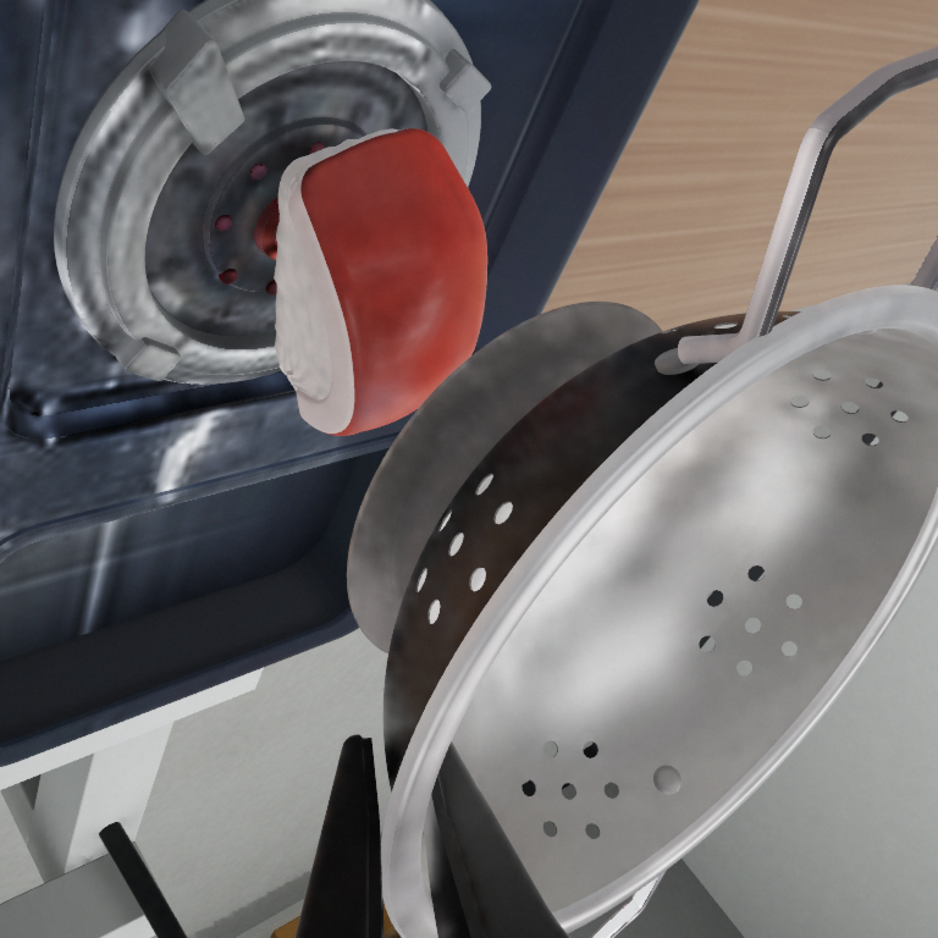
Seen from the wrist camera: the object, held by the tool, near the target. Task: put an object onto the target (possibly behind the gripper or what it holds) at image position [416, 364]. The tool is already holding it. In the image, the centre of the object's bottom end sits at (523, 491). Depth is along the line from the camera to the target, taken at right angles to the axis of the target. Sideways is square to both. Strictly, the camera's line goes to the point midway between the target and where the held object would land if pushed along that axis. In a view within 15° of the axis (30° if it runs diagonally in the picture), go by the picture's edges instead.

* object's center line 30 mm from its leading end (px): (673, 619)
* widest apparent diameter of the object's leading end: 426 px
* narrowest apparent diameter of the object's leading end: 238 px
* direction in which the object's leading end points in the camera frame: [-0.60, -0.53, 0.60]
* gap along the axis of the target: 34 mm
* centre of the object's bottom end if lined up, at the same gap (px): (541, 506)
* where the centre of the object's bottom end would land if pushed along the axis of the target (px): (393, 343)
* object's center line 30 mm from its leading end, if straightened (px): (661, 650)

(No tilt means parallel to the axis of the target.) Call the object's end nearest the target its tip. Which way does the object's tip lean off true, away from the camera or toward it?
Away

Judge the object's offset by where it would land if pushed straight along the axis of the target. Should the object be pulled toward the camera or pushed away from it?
pushed

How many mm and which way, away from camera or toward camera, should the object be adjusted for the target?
9 mm away from the camera.

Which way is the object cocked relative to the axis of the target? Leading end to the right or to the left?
left

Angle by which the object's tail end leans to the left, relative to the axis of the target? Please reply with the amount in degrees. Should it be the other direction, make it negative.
-7
